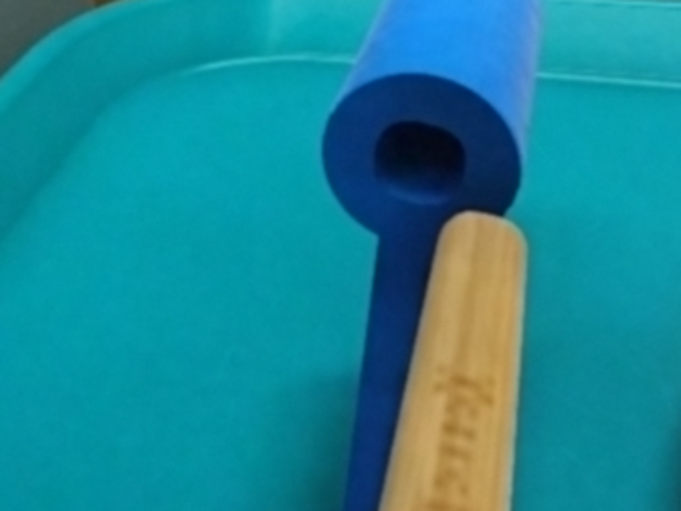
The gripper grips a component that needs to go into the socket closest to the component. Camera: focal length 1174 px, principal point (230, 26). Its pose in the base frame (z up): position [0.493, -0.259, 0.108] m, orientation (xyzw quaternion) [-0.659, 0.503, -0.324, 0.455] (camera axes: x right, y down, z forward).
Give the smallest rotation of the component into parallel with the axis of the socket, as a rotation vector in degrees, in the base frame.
[0, -2, -1]
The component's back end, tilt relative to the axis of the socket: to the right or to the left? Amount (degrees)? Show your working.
Leading end at (481, 246)
20 mm back along its center line: (459, 398)
If it were straight, that would be at (453, 405)
The difference has a component of 4.3 px to the right
At about 15.43 px/mm, that's 4.3 / 15.43 = 0.3 mm
Its back end leans asin(0.3 / 20) = 1° that way, so its leading end points to the left
So: Right, 1 degree
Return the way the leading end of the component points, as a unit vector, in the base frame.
[1.00, 0.02, -0.03]
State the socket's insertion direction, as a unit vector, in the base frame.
[1.00, 0.00, 0.00]
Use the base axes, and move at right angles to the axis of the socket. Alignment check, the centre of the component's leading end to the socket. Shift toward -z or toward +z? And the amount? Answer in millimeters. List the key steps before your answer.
Move to the right ≈ -6.7 mm, along [0.00, -0.99, -0.16]
Move away from the viewer ≈ -1.6 mm, along [0.00, 0.16, -0.99]
z: -6.7 × -0.16 + -1.6 × -0.99 = 2.7 mm
So: +z, 2.7 mm
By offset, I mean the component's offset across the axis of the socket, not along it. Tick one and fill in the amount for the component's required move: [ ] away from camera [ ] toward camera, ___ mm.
Toward camera, 1.6 mm
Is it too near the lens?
No
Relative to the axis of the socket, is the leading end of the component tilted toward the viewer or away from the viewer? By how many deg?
Away, 2 degrees
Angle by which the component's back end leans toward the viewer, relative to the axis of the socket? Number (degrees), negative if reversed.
2
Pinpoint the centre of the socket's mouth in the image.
(418, 163)
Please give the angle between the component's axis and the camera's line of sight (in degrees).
31 degrees
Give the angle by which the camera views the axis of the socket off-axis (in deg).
29 degrees
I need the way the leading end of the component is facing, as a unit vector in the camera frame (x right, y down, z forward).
[0.27, -0.34, 0.90]
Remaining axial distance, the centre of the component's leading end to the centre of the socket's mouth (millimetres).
8.0 mm
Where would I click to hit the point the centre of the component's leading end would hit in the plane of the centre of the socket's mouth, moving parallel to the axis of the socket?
(490, 197)
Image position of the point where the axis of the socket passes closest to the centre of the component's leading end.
(405, 208)
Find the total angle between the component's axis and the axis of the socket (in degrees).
2 degrees
